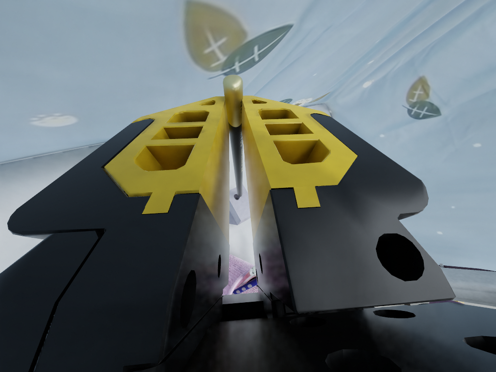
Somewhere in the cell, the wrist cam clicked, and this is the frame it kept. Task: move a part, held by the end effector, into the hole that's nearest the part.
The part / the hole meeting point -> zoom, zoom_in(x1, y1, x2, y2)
zoom_in(170, 150, 270, 250)
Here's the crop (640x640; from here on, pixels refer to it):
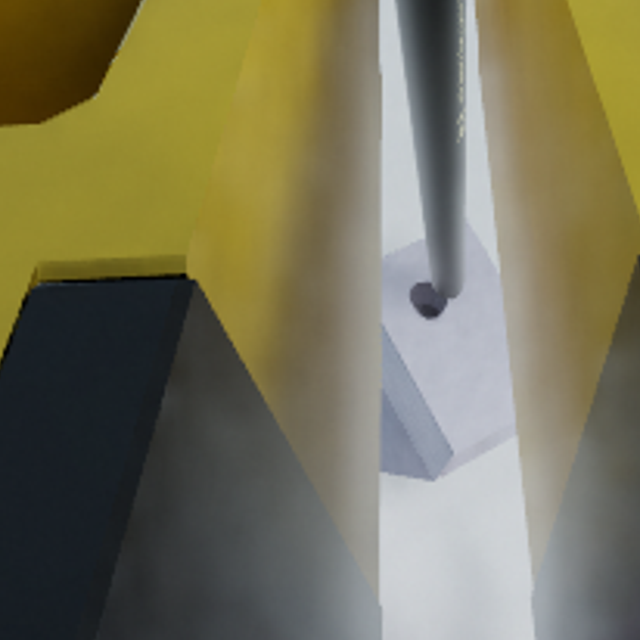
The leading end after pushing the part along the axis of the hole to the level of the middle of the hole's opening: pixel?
[433, 319]
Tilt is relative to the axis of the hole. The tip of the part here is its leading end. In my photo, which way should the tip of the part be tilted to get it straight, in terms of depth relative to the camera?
Toward the camera
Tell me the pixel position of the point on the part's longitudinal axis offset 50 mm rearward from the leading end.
[443, 210]
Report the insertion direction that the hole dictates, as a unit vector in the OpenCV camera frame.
[-0.18, 0.38, 0.91]
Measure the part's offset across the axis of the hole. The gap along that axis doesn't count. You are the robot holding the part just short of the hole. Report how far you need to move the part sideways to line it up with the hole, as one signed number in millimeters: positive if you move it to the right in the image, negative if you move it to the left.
-2.5 mm
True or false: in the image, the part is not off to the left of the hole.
True
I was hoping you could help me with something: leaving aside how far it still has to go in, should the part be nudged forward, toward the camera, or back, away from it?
back
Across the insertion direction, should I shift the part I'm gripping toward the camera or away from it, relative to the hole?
I should shift it away from the camera.
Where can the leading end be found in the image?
[448, 282]
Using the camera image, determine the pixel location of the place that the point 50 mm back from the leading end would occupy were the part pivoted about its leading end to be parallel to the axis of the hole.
[489, 180]
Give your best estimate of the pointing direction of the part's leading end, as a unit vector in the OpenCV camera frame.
[-0.03, 0.28, 0.96]
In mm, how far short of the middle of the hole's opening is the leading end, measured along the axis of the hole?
25.3 mm
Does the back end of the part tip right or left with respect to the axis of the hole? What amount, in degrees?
left, 5.9°
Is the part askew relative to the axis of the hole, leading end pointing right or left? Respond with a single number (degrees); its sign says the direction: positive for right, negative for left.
5.9
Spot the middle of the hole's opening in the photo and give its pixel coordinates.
[429, 298]
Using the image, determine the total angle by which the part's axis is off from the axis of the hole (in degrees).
10.7°
